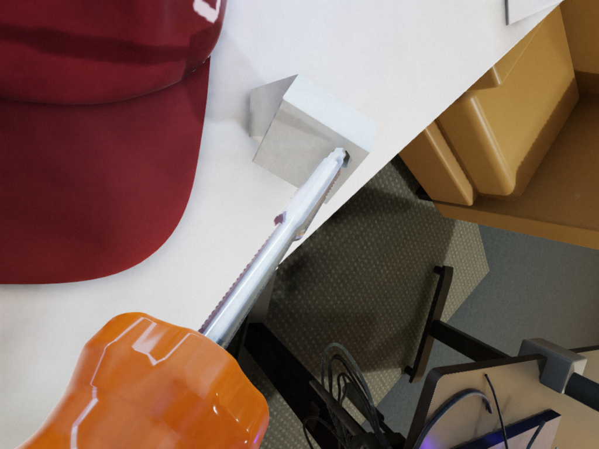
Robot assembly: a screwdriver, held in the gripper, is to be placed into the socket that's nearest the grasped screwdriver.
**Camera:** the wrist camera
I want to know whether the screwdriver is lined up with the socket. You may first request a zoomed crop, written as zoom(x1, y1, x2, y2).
zoom(290, 80, 410, 200)
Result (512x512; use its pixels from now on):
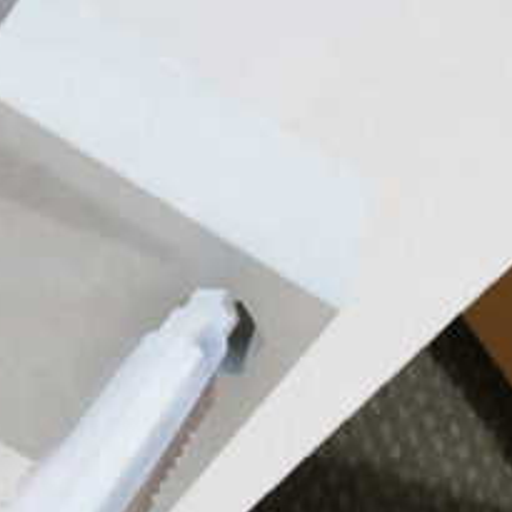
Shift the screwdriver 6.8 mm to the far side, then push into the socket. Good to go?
Not yet. Tilt the screwdriver's rear end 6° right and 12° to the far side, pivoting on its leading end. Then make that move, and guide it straight in.
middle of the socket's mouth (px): (215, 335)
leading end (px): (224, 294)
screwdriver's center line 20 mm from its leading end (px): (170, 373)
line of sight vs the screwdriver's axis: 24°
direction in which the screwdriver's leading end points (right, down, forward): [0.34, -0.52, 0.79]
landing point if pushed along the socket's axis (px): (229, 280)
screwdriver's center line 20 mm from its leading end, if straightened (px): (181, 419)
